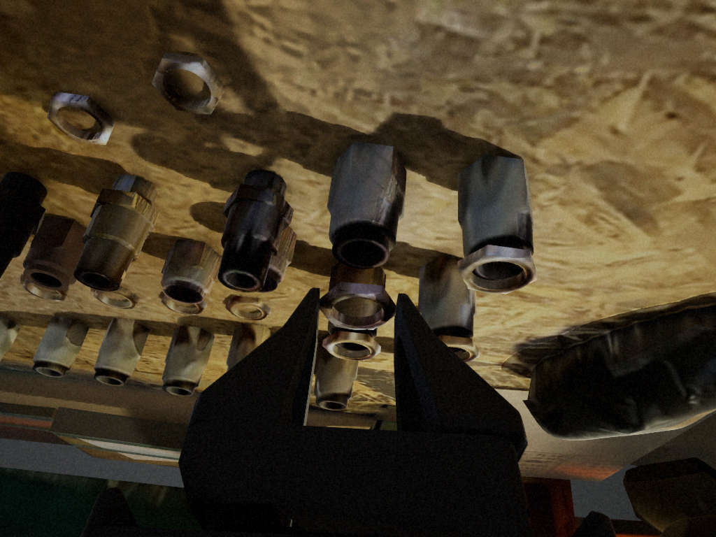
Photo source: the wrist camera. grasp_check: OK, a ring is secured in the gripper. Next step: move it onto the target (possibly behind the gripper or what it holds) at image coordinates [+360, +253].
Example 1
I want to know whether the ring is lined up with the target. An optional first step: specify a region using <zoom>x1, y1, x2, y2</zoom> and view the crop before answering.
<zoom>300, 180, 460, 340</zoom>
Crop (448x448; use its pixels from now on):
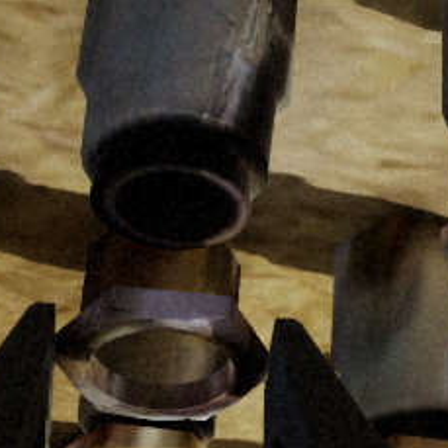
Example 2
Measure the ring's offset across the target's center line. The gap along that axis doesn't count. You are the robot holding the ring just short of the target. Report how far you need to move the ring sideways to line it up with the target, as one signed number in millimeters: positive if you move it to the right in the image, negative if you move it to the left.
-1.1 mm
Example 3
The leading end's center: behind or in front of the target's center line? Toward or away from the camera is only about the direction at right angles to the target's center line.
behind
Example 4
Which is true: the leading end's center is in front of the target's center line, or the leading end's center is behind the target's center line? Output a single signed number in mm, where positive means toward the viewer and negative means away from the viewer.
-10.8
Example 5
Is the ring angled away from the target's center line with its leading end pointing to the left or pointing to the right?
left
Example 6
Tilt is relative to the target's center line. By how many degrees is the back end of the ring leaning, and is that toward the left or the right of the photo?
3°, toward the right.
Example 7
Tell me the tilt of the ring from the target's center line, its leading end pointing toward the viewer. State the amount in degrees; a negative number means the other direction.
-5
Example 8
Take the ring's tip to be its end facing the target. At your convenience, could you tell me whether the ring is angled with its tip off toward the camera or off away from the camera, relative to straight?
Away
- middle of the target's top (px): (169, 206)
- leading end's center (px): (162, 346)
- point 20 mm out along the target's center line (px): (154, 340)
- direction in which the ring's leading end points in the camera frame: [0.04, -0.80, 0.60]
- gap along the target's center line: 14.9 mm
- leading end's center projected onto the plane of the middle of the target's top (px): (172, 250)
